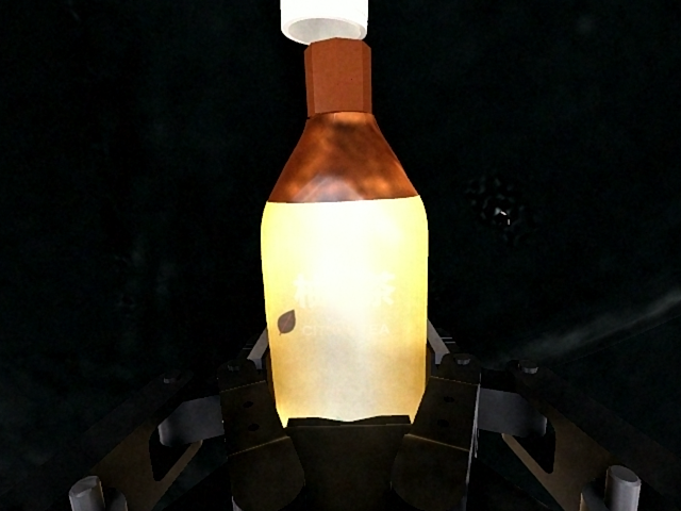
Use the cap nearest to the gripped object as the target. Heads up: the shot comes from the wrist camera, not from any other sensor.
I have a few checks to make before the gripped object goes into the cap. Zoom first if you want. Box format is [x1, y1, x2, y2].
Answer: [140, 0, 500, 360]
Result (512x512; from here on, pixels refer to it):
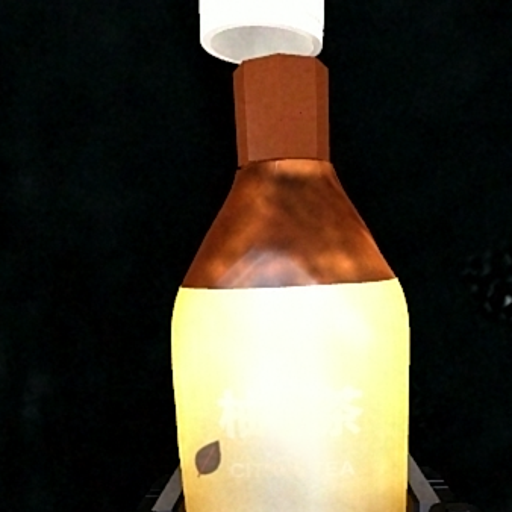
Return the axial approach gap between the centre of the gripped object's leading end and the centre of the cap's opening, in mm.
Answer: 4.5
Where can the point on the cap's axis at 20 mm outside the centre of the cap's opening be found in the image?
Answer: [261, 137]
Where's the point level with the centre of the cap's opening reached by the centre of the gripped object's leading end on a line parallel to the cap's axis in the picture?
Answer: [280, 50]
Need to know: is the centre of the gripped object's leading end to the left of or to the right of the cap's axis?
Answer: Right
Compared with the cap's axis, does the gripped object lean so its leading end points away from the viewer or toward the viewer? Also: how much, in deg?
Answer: 1 degree away
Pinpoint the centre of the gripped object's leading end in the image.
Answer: [280, 70]
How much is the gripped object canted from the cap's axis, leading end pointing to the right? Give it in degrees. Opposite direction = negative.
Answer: -4
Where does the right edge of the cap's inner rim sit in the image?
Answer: [313, 48]
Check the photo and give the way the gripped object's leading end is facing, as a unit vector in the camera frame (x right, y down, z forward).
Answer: [-0.04, -0.97, -0.25]
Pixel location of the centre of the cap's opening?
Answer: [261, 46]
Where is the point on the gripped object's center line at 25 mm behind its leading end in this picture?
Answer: [284, 178]
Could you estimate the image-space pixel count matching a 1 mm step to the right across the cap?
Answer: 4.2
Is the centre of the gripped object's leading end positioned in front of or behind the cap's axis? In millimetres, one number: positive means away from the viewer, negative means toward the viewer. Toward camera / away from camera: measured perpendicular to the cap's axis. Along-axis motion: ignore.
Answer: 1.8
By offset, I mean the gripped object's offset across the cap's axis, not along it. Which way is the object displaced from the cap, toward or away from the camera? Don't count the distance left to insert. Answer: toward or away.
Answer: away
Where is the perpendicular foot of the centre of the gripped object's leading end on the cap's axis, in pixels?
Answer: [261, 67]
